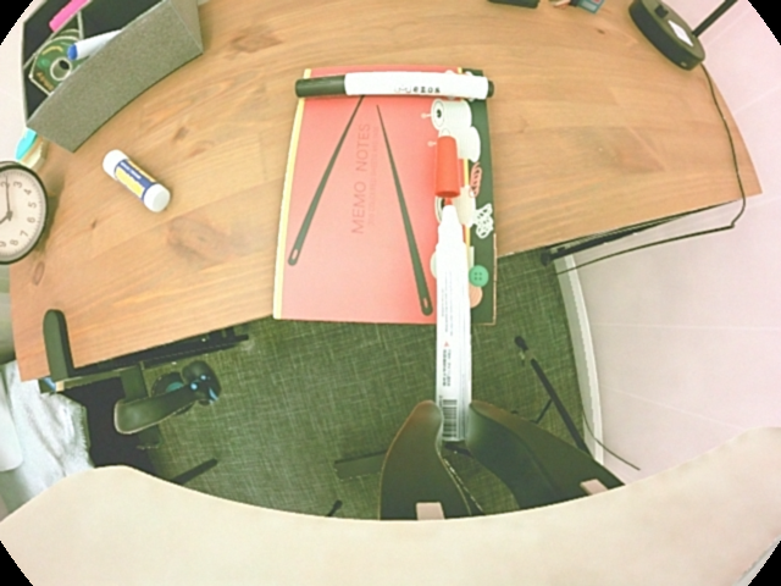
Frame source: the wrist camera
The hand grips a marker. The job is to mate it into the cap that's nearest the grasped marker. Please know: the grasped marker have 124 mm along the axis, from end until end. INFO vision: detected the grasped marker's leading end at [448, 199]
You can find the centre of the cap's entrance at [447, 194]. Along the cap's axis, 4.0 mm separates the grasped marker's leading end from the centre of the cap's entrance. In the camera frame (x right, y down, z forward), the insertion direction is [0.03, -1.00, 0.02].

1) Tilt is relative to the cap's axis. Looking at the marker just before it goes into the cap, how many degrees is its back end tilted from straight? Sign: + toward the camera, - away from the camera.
+15°
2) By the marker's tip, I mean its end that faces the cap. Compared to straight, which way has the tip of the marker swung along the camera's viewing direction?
Away from the camera
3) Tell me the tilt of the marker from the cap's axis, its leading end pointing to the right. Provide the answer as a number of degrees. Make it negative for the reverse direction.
-3
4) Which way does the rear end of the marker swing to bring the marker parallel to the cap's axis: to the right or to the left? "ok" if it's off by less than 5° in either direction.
ok
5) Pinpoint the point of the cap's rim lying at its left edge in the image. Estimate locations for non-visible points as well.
[436, 194]
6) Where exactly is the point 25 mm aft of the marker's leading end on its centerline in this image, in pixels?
[450, 239]
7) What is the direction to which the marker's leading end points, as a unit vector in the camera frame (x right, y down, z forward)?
[0.03, -0.96, 0.29]
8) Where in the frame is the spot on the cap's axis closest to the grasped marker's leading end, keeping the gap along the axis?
[447, 200]
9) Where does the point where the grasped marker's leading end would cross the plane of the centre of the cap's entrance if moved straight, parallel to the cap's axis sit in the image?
[448, 193]
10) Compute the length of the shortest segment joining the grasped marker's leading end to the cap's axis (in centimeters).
0.2 cm
